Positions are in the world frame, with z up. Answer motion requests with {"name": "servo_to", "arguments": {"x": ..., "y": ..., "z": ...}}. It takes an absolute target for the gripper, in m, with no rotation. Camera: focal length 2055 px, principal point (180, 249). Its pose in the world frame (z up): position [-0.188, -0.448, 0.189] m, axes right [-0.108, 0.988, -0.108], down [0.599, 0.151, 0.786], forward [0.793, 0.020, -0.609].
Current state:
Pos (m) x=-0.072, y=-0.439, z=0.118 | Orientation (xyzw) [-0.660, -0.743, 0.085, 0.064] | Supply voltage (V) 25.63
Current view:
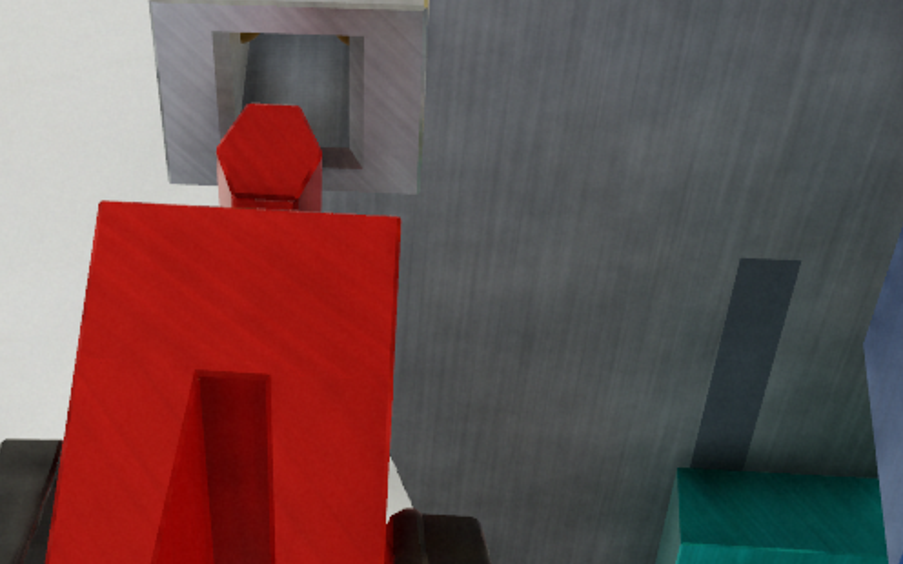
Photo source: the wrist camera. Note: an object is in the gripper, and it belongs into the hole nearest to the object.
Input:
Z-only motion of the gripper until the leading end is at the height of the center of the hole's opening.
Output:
{"name": "servo_to", "arguments": {"x": -0.072, "y": -0.439, "z": 0.115}}
